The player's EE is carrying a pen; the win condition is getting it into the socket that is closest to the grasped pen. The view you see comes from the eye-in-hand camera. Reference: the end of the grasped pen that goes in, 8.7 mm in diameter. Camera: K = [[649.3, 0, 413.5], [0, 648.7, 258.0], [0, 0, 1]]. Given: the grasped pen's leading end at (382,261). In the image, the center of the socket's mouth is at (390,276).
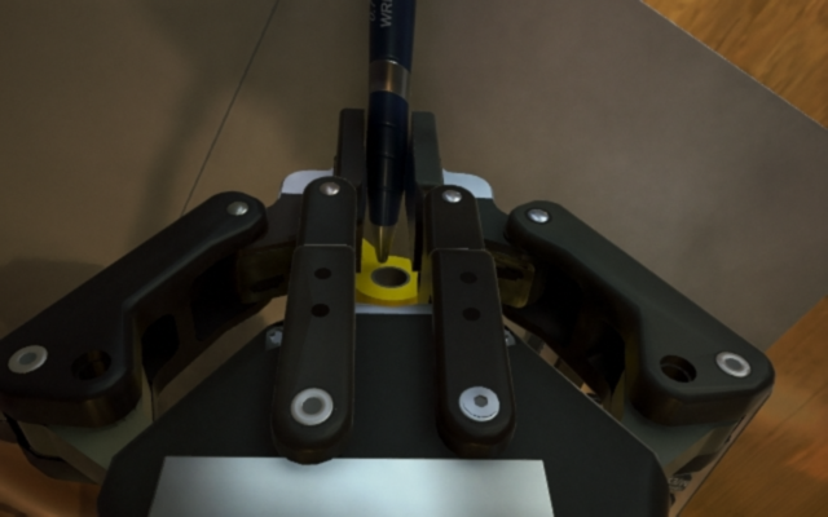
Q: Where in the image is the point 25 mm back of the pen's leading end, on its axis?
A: (385,188)
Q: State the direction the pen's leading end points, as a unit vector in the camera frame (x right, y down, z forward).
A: [-0.06, 0.81, 0.59]
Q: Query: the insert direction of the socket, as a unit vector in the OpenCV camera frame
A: [-0.07, 0.85, 0.52]
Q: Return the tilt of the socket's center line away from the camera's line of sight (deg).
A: 57
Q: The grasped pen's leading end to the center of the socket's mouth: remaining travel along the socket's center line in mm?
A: 3 mm
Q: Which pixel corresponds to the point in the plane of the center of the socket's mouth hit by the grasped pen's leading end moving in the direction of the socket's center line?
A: (381,269)
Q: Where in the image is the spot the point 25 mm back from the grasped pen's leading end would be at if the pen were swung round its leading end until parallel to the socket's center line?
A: (385,185)
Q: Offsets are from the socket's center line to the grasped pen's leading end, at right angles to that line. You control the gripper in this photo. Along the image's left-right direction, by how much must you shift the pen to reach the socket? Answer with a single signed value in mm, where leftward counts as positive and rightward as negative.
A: -3 mm
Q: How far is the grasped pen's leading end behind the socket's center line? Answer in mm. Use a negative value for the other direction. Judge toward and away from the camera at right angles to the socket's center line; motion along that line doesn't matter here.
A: 4
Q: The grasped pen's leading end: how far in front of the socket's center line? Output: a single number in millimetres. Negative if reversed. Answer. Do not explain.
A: -4
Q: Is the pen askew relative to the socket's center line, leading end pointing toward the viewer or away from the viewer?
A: away
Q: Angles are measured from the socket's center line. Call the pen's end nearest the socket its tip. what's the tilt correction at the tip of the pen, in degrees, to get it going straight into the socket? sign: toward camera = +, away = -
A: +4°
